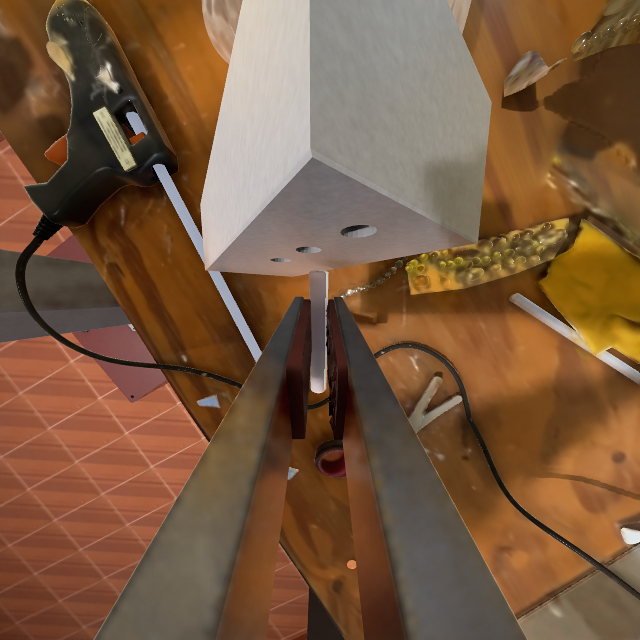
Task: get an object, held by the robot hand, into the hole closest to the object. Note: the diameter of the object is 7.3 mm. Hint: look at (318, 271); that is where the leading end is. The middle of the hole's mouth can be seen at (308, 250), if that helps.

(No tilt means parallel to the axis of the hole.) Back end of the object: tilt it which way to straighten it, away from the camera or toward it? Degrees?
Toward the camera, 12°
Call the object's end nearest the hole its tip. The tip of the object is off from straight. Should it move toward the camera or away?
away
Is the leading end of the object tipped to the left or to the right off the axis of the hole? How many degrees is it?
0°
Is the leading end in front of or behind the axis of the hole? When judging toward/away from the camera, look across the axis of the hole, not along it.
behind
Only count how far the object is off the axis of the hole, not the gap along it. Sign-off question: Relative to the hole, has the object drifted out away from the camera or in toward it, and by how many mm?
Out away from the camera, 3.1 mm
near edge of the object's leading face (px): (319, 271)
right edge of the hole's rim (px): (321, 250)
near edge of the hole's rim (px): (308, 246)
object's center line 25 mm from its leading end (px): (318, 332)
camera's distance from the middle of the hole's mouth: 7.1 cm
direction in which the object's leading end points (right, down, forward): [0.00, -0.95, -0.32]
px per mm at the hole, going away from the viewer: 0.7
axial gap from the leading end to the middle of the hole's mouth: 6.8 mm
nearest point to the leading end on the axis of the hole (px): (308, 269)
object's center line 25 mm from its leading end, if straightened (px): (318, 336)
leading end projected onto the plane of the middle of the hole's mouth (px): (318, 252)
